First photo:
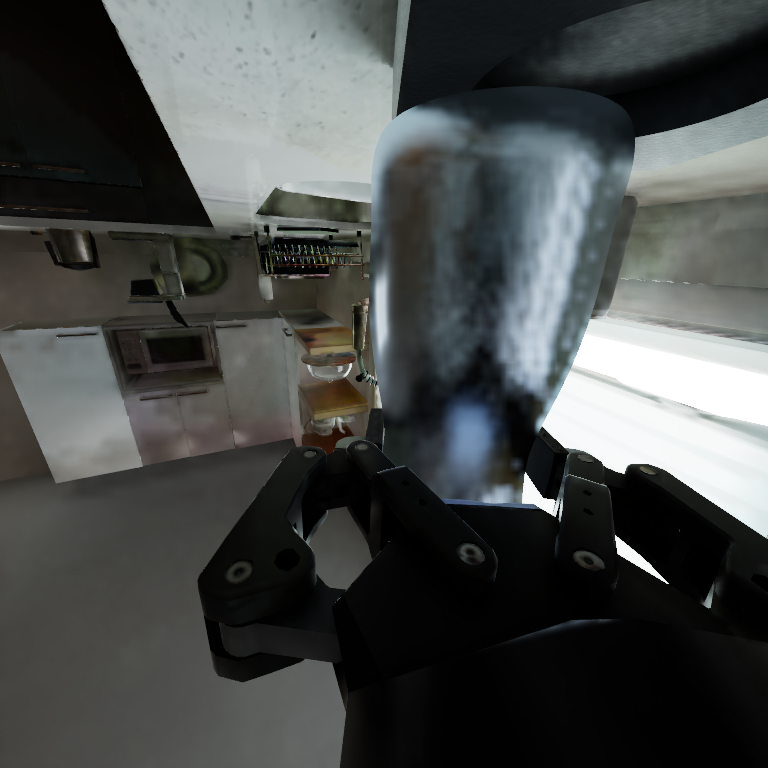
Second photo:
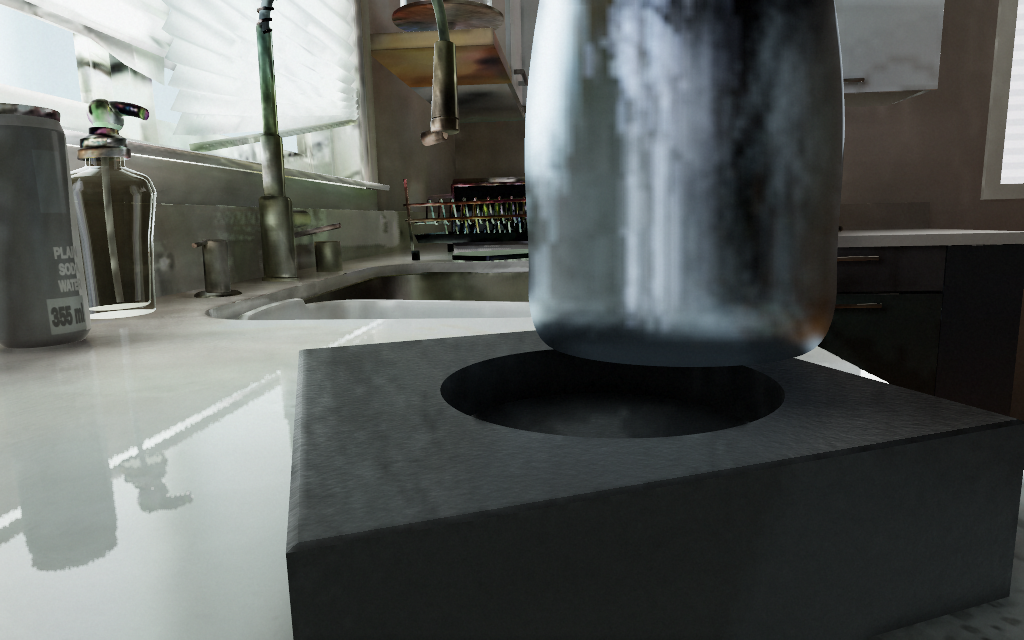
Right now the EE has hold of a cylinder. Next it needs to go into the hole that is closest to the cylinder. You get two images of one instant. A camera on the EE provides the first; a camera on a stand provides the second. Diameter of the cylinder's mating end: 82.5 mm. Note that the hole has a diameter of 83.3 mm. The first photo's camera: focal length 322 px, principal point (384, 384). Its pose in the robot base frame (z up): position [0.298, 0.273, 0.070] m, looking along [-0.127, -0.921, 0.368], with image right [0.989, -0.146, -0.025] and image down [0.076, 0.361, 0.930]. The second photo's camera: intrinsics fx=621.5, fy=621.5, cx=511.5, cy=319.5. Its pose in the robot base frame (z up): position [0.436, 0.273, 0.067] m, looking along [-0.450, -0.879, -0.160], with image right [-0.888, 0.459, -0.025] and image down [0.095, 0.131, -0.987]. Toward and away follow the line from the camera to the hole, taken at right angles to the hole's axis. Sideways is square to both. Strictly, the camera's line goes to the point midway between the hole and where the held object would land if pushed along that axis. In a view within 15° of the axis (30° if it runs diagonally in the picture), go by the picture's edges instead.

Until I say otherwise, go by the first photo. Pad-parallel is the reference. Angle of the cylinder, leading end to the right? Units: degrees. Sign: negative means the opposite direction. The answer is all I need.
-1
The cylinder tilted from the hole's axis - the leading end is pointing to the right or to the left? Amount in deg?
right, 1 degree
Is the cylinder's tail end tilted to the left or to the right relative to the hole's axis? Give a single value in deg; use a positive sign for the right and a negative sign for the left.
-1
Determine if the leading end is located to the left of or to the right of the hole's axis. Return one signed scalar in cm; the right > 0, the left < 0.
-3.21
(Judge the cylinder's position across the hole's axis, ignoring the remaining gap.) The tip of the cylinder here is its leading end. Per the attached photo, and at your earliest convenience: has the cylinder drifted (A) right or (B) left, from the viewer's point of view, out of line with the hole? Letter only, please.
B
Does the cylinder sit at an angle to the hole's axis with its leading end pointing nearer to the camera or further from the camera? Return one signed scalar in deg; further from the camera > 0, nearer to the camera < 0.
-1
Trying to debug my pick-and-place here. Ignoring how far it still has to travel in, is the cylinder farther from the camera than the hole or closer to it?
Farther
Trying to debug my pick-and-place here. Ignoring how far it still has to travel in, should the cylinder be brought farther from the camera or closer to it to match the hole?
Closer
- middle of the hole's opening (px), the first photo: (613, 98)
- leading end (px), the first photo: (495, 134)
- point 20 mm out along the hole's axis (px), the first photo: (594, 179)
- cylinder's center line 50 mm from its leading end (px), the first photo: (474, 288)
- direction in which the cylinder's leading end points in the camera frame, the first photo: [0.03, -0.92, -0.39]
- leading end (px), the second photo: (672, 341)
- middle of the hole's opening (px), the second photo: (605, 381)
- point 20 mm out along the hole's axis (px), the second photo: (605, 302)
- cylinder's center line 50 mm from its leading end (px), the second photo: (674, 164)
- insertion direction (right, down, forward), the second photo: [0.02, 0.99, 0.16]
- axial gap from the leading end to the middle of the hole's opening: 0.51 cm
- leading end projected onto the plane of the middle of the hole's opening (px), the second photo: (672, 359)
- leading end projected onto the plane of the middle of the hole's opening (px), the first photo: (497, 115)
